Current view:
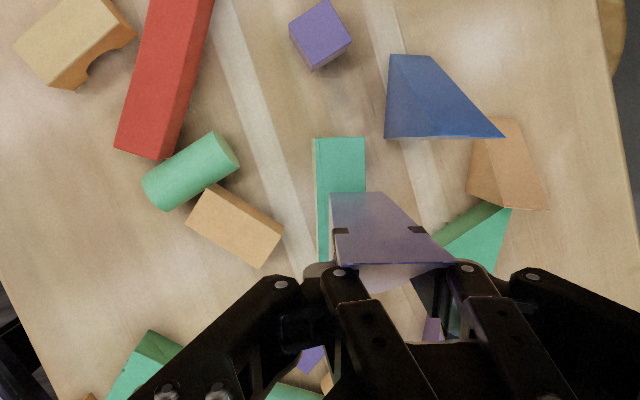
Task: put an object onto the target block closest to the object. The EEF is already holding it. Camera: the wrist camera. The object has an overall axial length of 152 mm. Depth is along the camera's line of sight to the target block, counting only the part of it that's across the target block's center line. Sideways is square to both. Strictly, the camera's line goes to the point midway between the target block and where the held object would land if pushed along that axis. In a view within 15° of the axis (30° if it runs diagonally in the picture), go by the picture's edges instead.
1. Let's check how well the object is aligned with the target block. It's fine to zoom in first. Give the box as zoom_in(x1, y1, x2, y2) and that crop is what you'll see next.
zoom_in(120, 0, 490, 370)
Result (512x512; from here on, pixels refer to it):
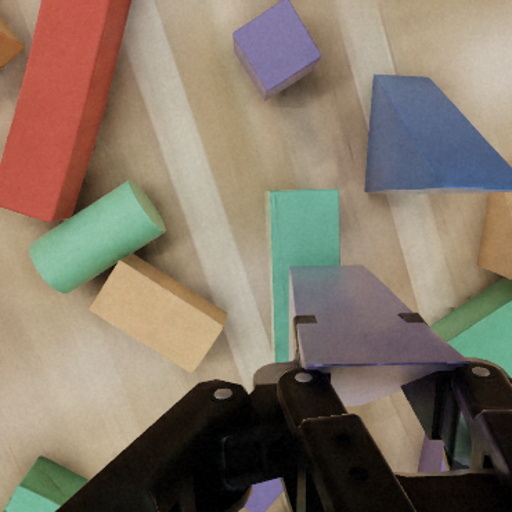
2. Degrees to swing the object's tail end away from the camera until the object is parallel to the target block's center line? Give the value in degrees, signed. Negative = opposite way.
0
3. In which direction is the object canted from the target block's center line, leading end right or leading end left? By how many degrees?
right, 1 degree
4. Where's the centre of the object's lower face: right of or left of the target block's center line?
right
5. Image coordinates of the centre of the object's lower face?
(325, 336)
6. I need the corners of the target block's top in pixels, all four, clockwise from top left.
(269, 190), (340, 188), (342, 457), (277, 460)
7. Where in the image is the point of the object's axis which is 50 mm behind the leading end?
(339, 370)
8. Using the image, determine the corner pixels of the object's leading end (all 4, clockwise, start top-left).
(288, 265), (362, 264), (359, 404), (288, 406)
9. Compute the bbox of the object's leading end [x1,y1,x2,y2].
[288, 264, 362, 406]
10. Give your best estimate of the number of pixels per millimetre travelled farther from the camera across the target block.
1.8
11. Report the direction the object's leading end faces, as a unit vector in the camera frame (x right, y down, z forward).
[-0.04, -0.17, 0.98]
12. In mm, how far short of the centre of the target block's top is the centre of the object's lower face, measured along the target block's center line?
Can't tell exactly from this far: roughly 1 to 32 mm. A closer look would help.
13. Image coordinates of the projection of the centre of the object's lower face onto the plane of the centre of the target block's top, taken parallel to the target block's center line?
(320, 328)
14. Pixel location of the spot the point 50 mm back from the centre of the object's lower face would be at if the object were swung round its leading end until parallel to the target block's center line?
(341, 369)
